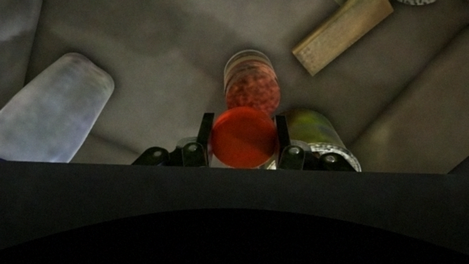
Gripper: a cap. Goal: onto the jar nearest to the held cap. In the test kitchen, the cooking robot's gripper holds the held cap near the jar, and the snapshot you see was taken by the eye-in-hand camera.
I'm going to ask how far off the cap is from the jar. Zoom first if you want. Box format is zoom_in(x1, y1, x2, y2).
zoom_in(180, 20, 340, 180)
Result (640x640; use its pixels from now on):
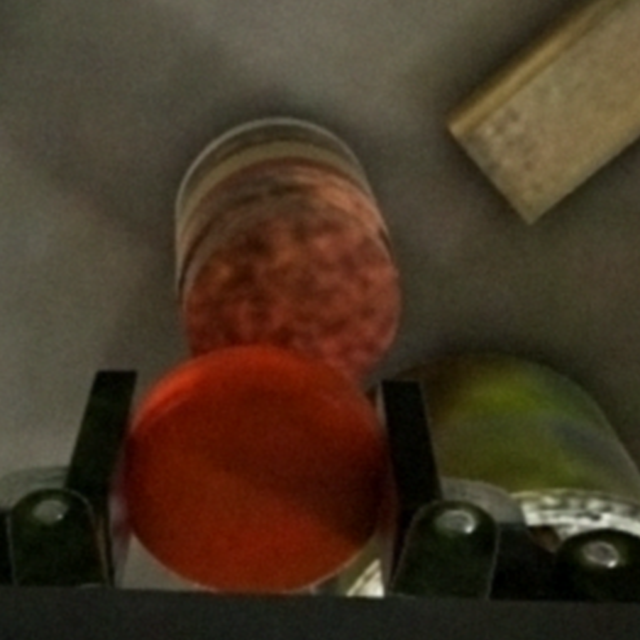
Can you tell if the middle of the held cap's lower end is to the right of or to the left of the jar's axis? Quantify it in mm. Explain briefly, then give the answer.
Leading end at (255, 460), jar at (292, 315)
Gap along the axis ≈ 30.5 mm
Pushed straight on, it lands at (238, 366)
Its miss has a component of 63.4 px left
Scale that way ≈ 5.43 px/mm
Offset = 63.4 / 5.43 = 11.7 mm
Answer: Left, 11.7 mm
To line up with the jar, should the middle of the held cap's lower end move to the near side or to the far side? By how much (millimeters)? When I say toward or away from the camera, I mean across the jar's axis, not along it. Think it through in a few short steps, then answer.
Leading end at (255, 460), jar at (292, 315)
Gap along the axis ≈ 30.5 mm
Pushed straight on, it lands at (238, 366)
Its miss has a component of 37.9 px to the far side
Scale that way ≈ 4.71 px/mm
Offset = 37.9 / 4.71 = 8.0 mm
Answer: Near side, 8.0 mm
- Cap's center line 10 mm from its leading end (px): (253, 495)
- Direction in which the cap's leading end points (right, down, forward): [0.06, -0.54, 0.84]
